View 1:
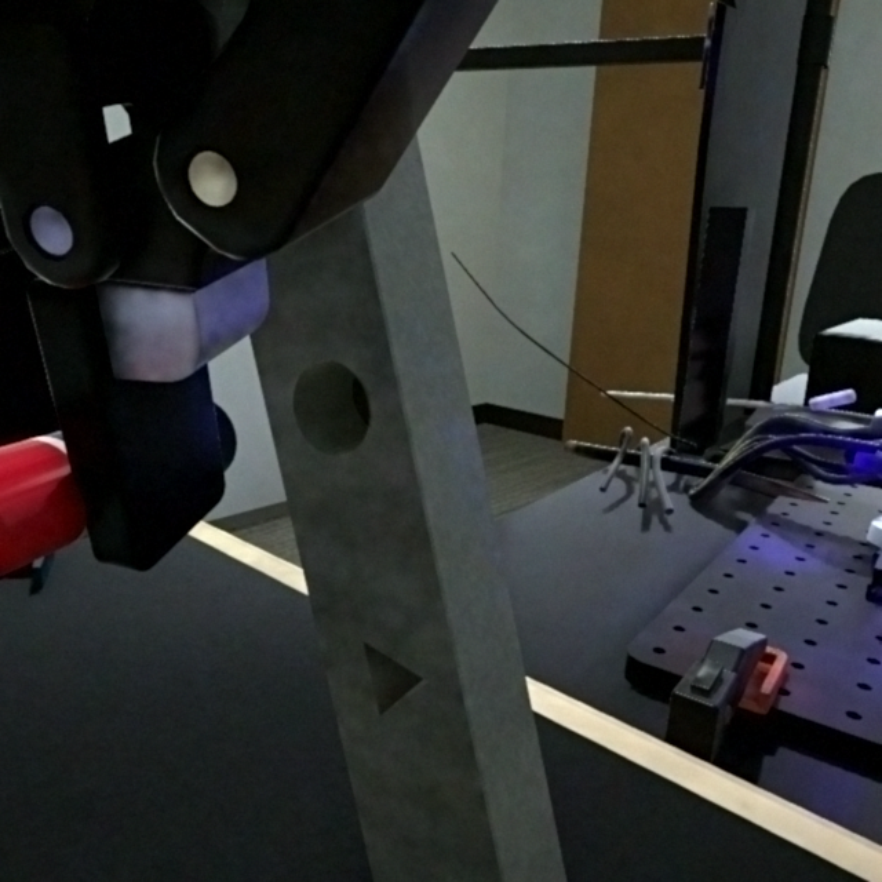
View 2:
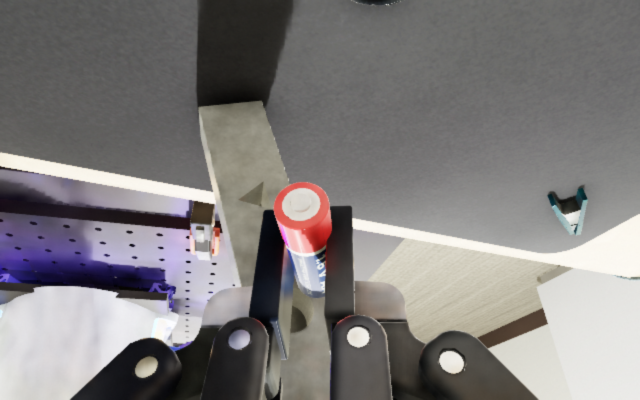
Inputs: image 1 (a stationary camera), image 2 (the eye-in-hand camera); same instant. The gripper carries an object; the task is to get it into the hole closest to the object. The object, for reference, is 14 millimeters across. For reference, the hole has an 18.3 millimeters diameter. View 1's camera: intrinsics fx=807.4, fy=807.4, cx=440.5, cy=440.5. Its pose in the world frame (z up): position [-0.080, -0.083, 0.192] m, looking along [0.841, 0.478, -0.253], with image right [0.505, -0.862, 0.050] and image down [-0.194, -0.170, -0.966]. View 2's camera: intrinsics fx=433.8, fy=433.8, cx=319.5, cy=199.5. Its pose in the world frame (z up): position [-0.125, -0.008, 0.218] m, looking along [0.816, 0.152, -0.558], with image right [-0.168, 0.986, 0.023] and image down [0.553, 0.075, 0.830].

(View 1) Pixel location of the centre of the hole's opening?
[330, 408]
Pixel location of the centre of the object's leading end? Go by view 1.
[201, 437]
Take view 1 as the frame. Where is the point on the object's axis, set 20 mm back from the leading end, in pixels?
[123, 465]
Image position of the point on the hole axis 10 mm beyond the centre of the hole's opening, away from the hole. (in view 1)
[295, 417]
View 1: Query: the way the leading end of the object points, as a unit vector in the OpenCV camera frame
[0.28, -0.20, 0.94]
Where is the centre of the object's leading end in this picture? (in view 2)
[317, 279]
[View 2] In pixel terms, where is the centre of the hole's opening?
[290, 309]
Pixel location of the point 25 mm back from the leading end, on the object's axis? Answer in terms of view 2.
[310, 247]
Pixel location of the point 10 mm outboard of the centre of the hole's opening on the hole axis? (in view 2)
[293, 300]
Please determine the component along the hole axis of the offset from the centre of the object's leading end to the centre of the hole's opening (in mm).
26
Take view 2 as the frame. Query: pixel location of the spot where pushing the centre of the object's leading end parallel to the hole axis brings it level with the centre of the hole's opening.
[306, 306]
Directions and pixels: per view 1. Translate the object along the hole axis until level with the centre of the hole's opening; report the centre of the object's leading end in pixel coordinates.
[304, 411]
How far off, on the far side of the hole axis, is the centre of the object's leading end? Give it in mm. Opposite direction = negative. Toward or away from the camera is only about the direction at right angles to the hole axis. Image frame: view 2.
+3
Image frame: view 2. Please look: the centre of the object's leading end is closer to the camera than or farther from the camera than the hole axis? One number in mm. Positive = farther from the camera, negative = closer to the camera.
+3
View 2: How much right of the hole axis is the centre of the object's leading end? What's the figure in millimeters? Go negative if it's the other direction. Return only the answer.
+5
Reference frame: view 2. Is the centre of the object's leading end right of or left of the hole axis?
right
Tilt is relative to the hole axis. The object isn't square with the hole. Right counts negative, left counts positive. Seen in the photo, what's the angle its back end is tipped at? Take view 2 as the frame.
13°
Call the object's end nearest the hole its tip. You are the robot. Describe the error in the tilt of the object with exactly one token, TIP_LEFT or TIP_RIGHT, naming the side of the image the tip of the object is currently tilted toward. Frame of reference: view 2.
TIP_RIGHT
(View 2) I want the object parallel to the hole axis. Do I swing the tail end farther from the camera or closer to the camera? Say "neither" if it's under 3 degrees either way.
farther
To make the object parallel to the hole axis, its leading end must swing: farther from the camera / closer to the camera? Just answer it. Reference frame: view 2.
closer
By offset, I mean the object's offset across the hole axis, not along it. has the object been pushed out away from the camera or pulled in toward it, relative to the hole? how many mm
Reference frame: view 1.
pushed out away from the camera, 6 mm
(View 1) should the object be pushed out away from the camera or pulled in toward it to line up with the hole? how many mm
pulled in toward the camera, 6 mm
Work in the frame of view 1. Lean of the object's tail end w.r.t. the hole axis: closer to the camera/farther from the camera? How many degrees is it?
14 degrees closer
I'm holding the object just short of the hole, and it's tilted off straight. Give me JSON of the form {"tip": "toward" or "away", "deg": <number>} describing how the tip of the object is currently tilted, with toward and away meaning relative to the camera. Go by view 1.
{"tip": "away", "deg": 14}
